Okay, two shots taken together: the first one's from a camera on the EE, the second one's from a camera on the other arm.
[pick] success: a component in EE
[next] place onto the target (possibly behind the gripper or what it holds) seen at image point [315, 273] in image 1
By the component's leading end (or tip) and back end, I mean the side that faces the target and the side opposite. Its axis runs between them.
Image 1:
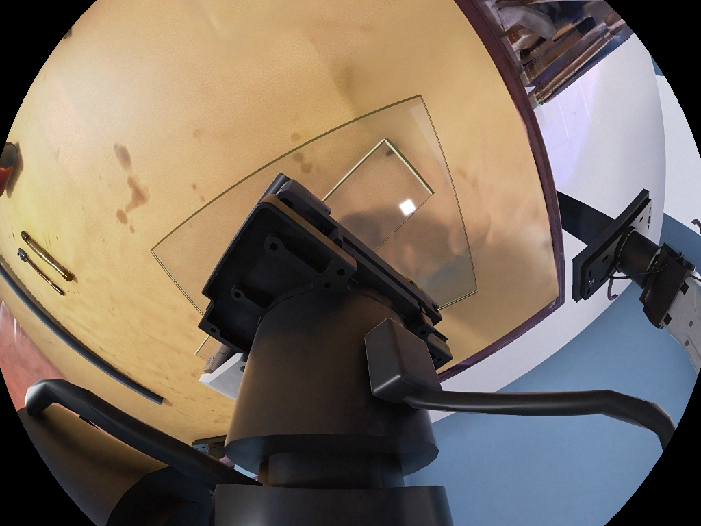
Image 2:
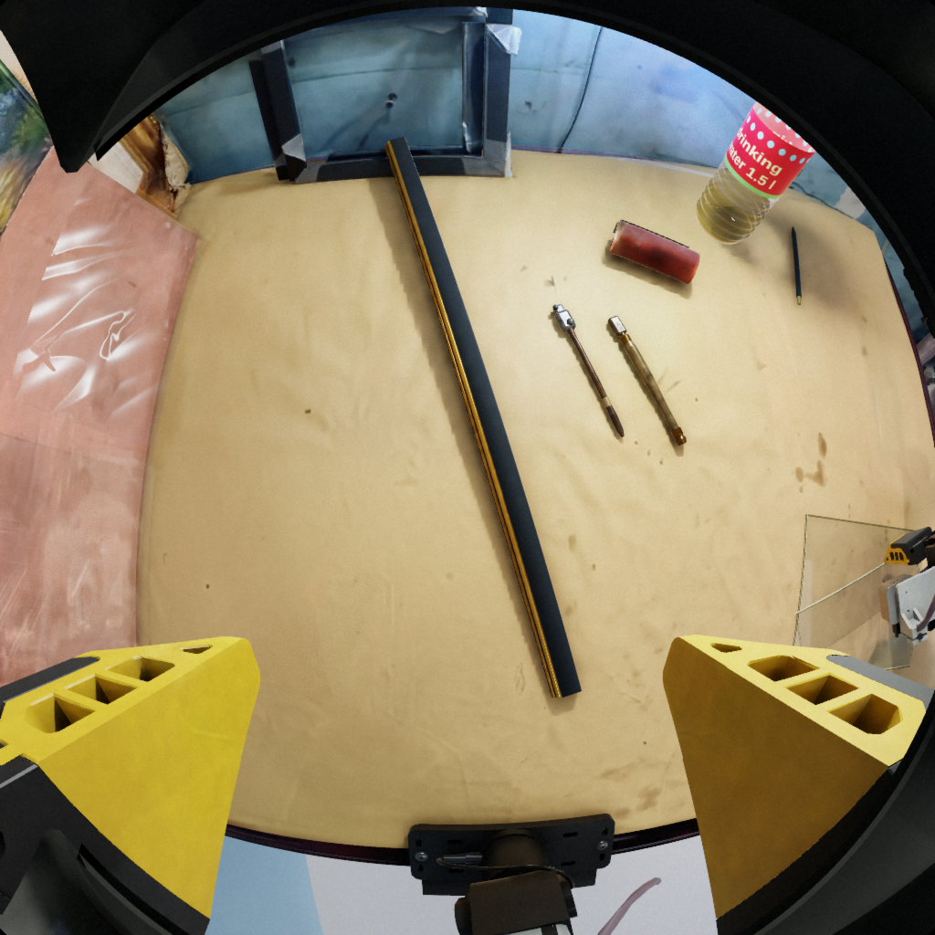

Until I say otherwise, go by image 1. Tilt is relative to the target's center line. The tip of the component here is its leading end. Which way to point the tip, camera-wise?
Toward the camera.
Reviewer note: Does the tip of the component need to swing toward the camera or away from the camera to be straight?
The tip needs to swing 4° toward the camera.
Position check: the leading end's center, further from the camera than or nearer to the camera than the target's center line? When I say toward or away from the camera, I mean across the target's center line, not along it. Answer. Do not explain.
further
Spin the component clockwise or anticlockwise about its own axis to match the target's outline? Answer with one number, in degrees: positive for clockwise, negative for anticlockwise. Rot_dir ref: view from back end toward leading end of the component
20
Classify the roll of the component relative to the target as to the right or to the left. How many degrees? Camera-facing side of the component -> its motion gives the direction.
left, 20 degrees
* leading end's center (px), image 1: (287, 292)
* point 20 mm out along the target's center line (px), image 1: (314, 287)
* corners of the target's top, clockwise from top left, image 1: (149, 249), (420, 93), (477, 291), (262, 374)
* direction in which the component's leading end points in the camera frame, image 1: [-0.09, -0.44, 0.90]
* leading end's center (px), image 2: (867, 597)
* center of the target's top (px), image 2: (868, 599)
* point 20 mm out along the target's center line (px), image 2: (879, 600)
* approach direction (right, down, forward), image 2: [0.00, 0.18, 0.98]
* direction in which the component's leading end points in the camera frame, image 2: [-0.04, 0.23, 0.97]
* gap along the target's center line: 1.7 cm
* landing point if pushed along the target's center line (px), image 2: (858, 596)
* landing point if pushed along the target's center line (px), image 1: (289, 280)
